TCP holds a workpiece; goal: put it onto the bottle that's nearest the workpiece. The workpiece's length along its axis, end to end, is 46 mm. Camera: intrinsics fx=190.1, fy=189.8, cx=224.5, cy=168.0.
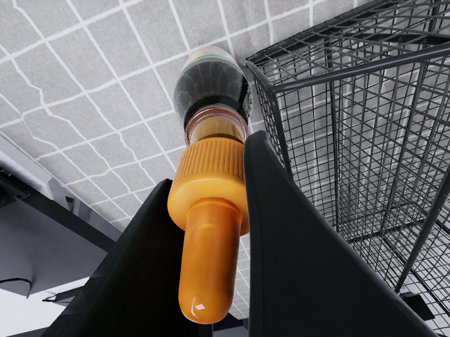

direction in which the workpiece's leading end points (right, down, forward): [0.04, -0.61, 0.79]
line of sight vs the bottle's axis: 35 degrees
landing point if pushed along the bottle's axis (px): [218, 161]
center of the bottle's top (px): [219, 160]
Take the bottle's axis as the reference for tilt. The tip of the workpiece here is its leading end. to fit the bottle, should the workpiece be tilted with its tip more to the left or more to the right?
left
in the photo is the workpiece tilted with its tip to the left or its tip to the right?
right
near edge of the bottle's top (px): [216, 132]
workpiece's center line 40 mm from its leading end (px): [207, 287]
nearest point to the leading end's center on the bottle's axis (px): [220, 172]
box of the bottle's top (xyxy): [188, 132, 248, 182]
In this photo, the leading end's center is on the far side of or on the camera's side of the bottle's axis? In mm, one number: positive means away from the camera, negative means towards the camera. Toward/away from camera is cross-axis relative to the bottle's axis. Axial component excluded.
0.4
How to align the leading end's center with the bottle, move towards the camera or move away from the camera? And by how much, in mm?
towards, 0.4 mm
